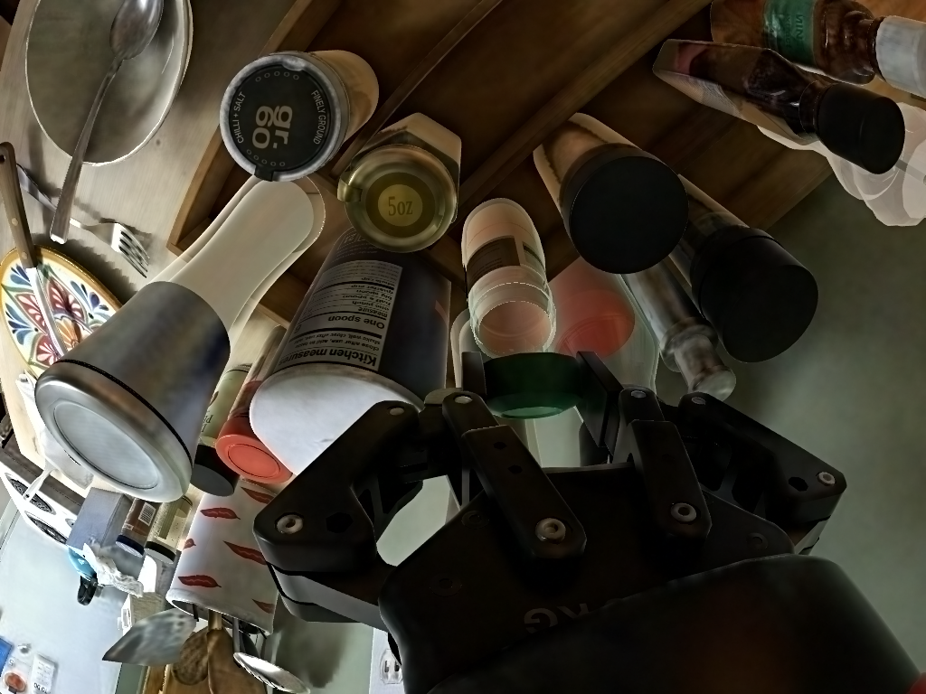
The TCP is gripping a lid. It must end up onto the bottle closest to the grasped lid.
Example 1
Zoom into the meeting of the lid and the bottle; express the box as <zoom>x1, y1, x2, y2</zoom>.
<zoom>420, 270, 600, 450</zoom>
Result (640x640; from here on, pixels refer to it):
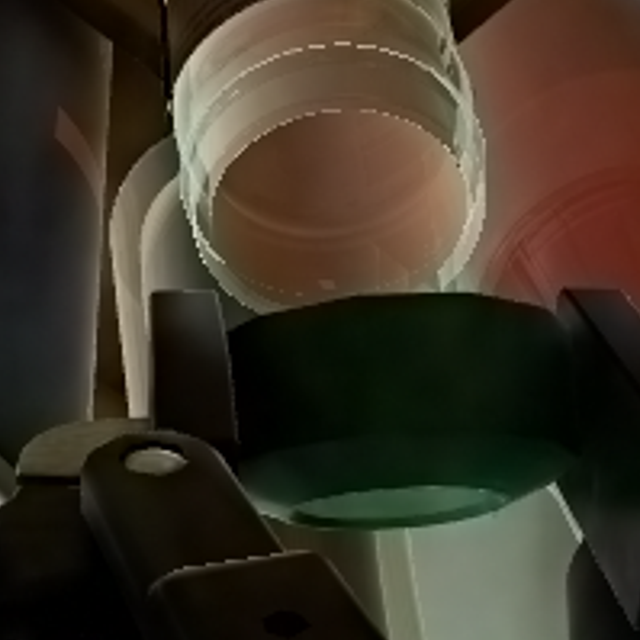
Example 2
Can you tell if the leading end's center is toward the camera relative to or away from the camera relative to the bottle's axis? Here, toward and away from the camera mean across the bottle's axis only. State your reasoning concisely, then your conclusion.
Leading end at (384,351), bottle at (340,221)
Gap along the axis ≈ 19.3 mm
Pushed straight on, it lands at (366,240)
Its miss has a component of 22.4 px away from the camera
Scale that way ≈ 6.58 px/mm
Offset = 22.4 / 6.58 = 3.4 mm
=> Away
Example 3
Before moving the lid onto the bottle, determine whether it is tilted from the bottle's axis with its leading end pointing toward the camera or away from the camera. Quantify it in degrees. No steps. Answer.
30 degrees toward
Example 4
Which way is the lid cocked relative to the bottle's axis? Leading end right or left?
Right
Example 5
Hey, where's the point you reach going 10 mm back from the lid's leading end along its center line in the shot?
(391,441)
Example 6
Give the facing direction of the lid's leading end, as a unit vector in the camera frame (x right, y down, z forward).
[-0.03, -0.94, 0.34]
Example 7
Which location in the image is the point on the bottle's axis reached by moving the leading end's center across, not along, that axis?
(356,333)
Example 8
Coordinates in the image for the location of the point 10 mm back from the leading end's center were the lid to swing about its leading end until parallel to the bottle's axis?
(395,417)
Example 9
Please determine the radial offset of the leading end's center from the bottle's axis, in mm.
4.4
